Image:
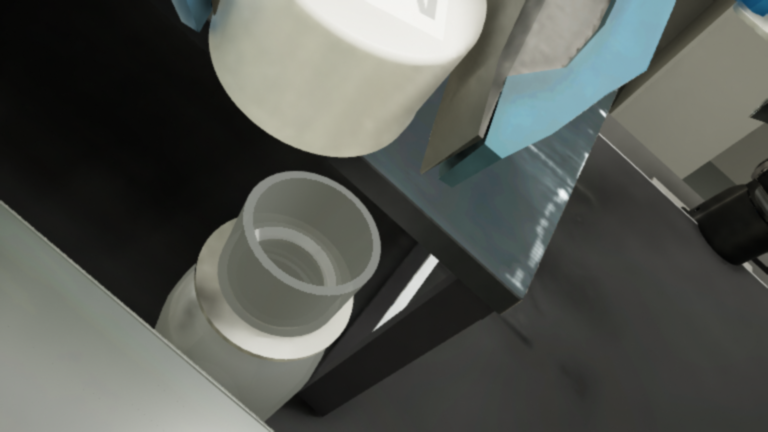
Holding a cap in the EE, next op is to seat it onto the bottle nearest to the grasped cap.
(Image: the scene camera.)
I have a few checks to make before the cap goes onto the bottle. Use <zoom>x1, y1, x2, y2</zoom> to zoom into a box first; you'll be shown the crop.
<zoom>120, 0, 530, 410</zoom>
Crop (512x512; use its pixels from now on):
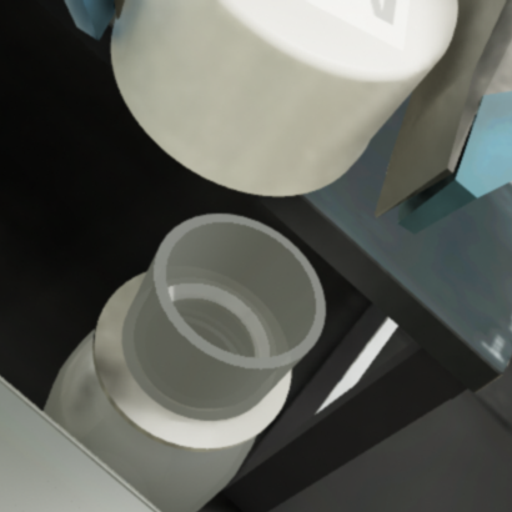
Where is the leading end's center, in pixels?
x=250, y=77
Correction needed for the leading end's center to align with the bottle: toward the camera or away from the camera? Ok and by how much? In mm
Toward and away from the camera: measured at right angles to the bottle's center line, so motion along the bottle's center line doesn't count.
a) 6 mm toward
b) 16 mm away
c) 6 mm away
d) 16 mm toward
a
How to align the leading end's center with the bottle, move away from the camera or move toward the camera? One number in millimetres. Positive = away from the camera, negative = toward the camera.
-6
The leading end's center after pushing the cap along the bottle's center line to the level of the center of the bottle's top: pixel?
x=179, y=219
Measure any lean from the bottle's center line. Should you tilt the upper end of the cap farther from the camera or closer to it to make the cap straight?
farther
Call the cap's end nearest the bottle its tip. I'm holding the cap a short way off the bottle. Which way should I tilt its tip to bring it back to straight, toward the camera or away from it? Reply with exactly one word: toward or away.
toward
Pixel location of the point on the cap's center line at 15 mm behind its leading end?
x=288, y=8
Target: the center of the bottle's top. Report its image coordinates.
x=245, y=286
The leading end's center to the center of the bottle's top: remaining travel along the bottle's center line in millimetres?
36 mm
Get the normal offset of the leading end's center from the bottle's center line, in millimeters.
18 mm
